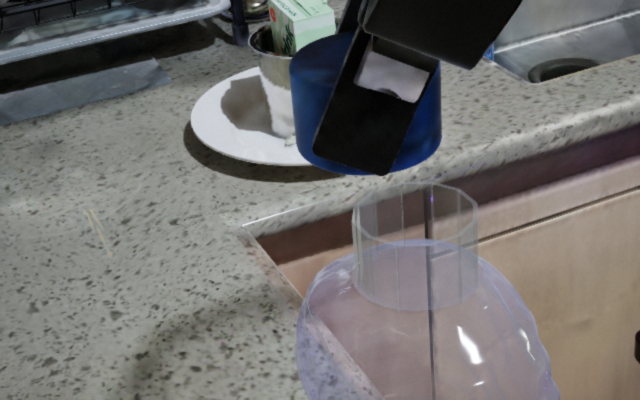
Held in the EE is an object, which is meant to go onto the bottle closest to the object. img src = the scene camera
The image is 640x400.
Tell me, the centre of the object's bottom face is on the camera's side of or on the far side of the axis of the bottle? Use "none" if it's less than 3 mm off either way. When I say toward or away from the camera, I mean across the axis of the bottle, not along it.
far side
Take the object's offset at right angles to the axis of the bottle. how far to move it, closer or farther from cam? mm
closer, 15.9 mm
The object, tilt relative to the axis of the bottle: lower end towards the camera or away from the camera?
away
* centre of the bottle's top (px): (414, 212)
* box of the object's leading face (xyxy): [297, 109, 441, 178]
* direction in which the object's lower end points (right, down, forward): [0.07, 0.85, 0.52]
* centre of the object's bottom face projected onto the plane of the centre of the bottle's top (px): (371, 186)
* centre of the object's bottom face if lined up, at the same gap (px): (412, 166)
